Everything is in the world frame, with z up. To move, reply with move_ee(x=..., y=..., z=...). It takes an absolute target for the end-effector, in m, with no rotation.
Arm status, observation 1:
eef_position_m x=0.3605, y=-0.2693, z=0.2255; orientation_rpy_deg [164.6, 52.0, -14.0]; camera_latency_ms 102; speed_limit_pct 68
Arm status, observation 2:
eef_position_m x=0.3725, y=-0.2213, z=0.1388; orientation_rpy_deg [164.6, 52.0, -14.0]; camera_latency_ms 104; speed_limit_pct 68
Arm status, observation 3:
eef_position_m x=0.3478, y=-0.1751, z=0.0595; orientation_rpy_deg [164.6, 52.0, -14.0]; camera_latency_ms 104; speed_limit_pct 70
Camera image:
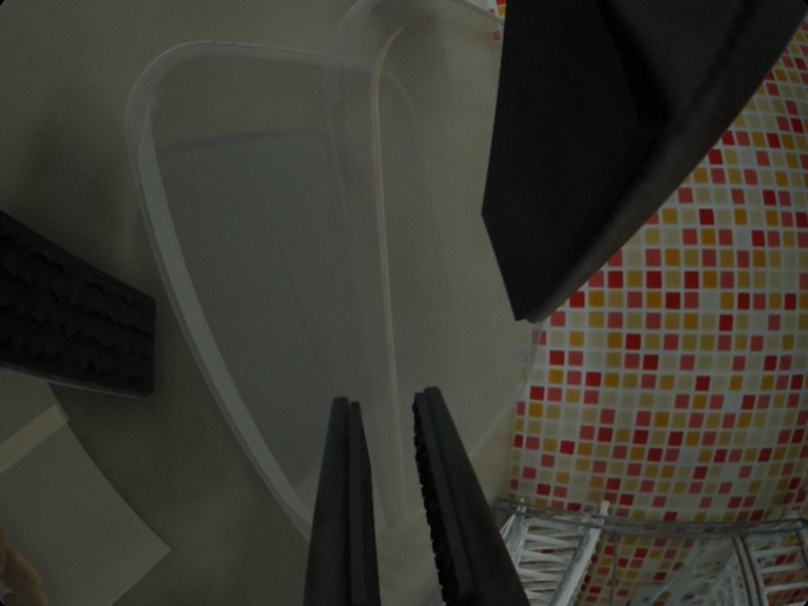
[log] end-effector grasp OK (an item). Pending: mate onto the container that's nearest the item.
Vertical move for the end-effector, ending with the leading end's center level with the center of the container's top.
move_ee(x=0.3478, y=-0.1751, z=0.0270)
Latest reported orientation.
[164.6, 52.0, -14.0]
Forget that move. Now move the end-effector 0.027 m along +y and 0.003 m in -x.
move_ee(x=0.3448, y=-0.1481, z=0.0595)
